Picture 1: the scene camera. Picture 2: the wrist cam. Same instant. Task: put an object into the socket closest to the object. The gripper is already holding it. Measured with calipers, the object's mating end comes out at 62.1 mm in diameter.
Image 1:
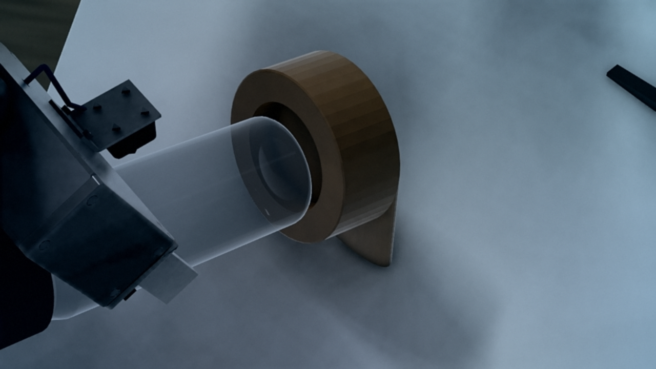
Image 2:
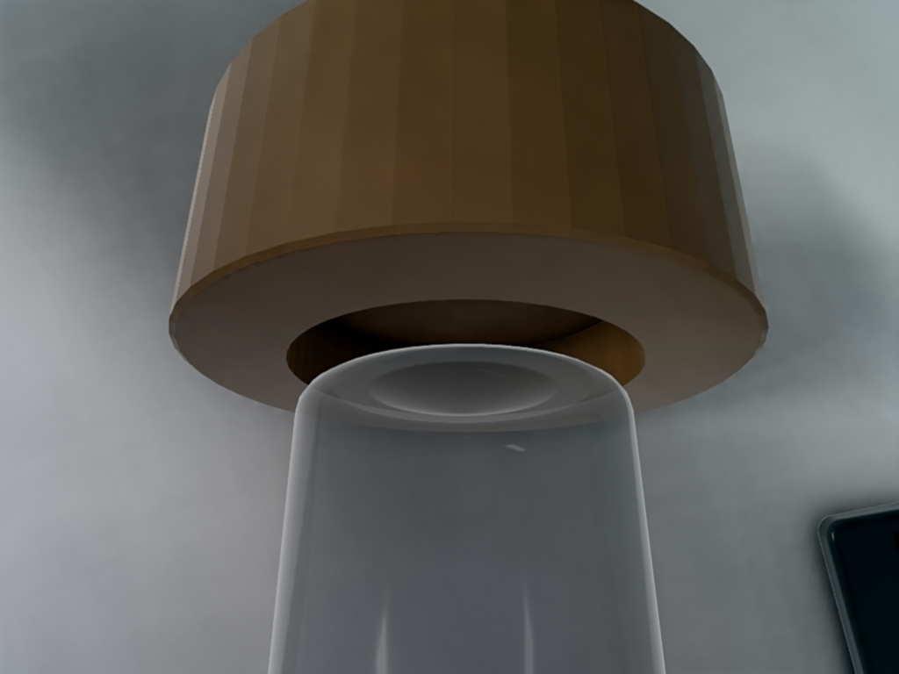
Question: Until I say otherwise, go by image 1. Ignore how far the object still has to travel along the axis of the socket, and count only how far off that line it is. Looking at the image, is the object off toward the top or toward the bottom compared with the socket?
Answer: It's off toward the bottom of the image.
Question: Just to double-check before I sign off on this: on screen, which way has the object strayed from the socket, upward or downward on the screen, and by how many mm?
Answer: Downward, 4.4 mm
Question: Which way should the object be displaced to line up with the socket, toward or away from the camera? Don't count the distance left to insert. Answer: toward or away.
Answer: toward
